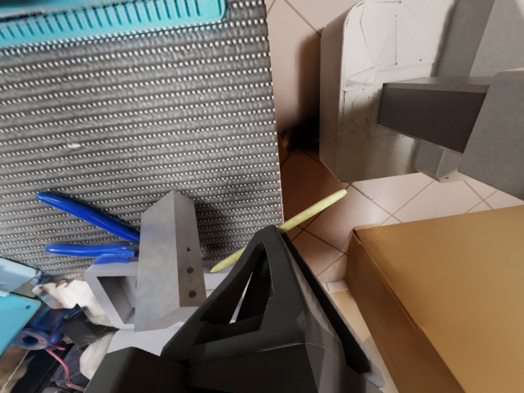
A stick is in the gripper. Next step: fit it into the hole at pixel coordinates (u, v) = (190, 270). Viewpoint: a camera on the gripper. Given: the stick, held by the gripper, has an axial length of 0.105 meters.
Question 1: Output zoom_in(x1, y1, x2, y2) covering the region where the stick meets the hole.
zoom_in(170, 230, 270, 330)
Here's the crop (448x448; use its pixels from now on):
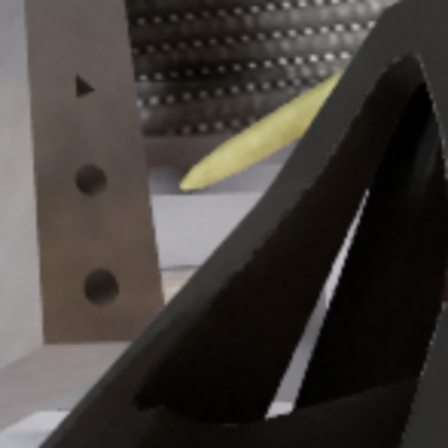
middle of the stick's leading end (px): [183, 186]
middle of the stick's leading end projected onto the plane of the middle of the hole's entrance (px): [103, 233]
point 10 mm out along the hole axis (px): [134, 154]
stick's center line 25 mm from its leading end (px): [305, 112]
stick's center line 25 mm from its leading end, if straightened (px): [305, 114]

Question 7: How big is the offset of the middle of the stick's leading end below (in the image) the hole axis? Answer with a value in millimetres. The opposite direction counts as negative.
8.4

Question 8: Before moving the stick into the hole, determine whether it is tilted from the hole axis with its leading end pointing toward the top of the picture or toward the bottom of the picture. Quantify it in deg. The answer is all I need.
down, 0.6°
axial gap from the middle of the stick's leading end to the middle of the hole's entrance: 17.7 mm

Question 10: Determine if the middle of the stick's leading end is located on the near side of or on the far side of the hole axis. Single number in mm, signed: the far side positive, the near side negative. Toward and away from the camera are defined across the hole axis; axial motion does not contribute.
-2.8

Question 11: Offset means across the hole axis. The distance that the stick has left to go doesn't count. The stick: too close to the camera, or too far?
Too close
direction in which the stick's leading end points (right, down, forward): [-0.80, 0.54, 0.25]
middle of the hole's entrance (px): [91, 180]
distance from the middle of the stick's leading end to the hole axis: 8.9 mm
